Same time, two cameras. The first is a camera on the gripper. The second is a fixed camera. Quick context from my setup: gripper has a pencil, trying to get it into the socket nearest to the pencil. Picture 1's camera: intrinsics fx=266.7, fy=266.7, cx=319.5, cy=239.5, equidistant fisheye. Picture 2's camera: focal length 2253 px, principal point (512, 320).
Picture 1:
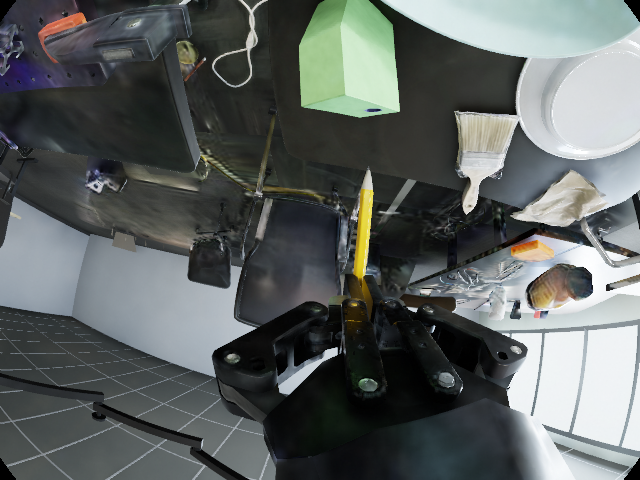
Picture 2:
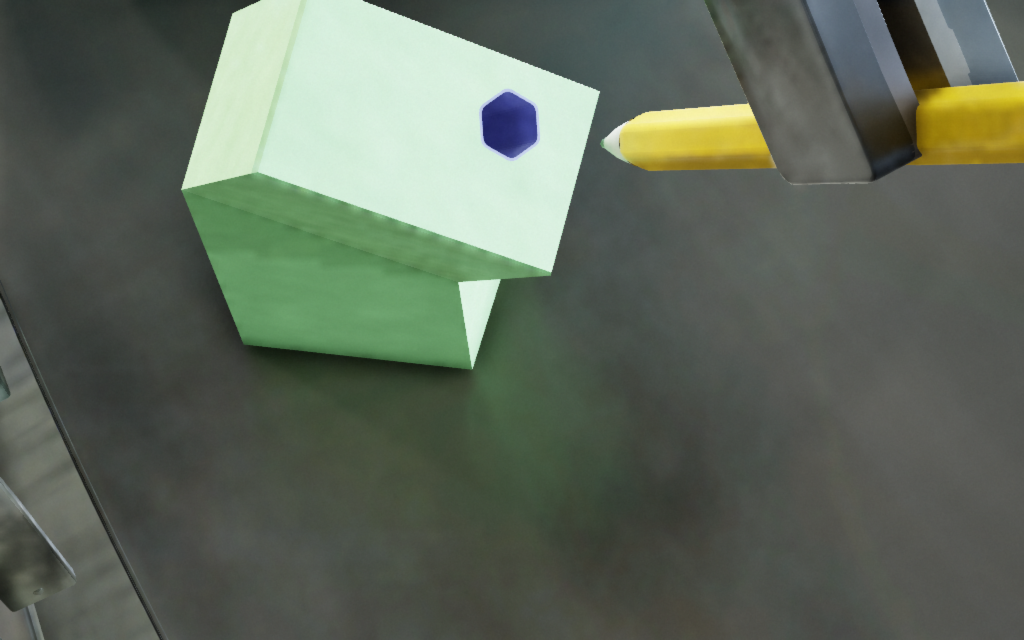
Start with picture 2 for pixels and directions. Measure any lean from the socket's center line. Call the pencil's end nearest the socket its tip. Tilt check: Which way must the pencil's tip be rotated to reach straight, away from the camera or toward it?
The tip must be rotated 4.9° toward the camera.

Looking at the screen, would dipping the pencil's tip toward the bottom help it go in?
Yes

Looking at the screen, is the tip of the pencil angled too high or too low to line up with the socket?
Too high

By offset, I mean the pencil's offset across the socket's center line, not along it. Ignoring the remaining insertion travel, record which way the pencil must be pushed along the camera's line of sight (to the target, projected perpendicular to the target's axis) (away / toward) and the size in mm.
Away, 1.8 mm

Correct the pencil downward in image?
No
